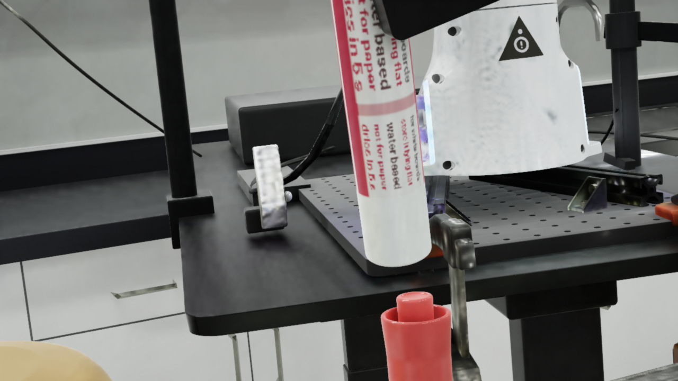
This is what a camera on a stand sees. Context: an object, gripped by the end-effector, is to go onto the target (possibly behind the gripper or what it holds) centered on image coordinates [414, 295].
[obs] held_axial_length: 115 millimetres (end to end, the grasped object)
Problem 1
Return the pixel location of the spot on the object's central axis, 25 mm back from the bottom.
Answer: (387, 161)
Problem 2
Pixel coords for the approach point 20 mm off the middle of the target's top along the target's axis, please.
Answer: (408, 221)
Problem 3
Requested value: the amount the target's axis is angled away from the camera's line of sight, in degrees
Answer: 75
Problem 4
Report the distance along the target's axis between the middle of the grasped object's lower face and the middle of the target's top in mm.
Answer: 14 mm
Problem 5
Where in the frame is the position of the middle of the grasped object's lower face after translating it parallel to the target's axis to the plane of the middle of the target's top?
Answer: (402, 304)
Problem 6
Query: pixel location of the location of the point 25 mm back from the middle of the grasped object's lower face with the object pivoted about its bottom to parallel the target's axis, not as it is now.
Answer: (391, 155)
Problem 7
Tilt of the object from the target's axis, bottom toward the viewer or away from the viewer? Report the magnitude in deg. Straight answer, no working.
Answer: 14° away
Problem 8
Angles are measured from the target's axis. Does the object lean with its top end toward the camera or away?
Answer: toward
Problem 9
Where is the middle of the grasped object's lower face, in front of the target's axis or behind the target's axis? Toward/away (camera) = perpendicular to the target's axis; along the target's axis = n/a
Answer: in front
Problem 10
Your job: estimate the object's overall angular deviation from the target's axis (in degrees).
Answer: 14
